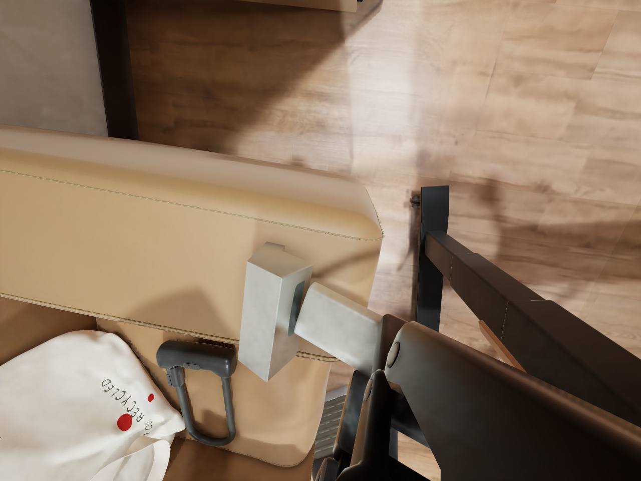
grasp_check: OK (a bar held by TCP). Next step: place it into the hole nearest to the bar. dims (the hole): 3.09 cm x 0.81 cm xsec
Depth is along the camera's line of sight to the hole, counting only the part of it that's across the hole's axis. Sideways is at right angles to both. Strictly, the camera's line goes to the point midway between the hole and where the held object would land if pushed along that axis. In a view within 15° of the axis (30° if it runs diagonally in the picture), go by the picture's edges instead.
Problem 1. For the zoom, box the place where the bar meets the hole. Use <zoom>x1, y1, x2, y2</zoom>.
<zoom>270, 250, 410, 390</zoom>
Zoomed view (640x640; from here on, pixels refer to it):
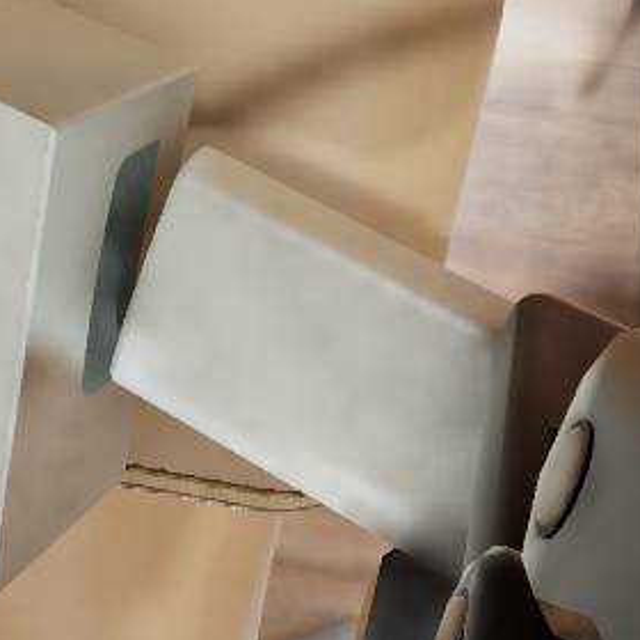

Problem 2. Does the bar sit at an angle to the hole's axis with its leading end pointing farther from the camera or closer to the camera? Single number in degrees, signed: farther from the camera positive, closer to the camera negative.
-15

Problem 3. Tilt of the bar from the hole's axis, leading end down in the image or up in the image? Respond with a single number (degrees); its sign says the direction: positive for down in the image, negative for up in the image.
0

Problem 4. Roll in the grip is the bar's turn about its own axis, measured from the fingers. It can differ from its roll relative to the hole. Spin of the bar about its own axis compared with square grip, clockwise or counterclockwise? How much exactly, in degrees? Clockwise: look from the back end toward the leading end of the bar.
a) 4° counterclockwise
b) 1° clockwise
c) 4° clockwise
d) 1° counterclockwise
a
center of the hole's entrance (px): (117, 275)
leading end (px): (148, 266)
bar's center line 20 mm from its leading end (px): (313, 357)
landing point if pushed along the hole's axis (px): (126, 254)
